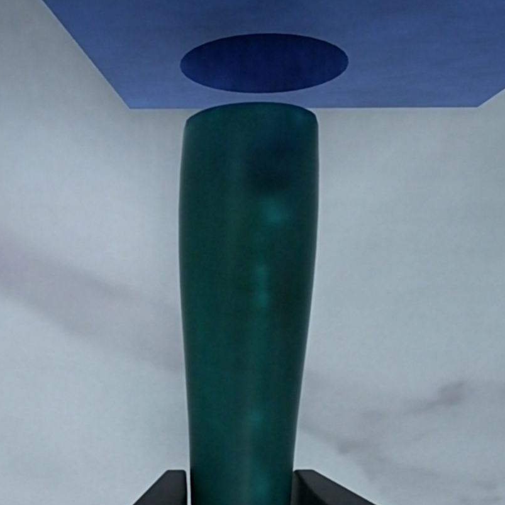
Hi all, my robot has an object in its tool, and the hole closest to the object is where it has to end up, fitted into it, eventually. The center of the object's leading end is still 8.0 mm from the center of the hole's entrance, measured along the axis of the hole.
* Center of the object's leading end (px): x=249, y=117
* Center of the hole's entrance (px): x=262, y=67
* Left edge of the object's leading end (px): x=183, y=120
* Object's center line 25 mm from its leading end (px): x=246, y=271
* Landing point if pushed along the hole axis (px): x=253, y=62
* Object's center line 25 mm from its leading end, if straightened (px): x=238, y=271
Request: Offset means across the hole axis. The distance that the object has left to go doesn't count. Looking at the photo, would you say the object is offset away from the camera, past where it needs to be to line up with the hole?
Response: No
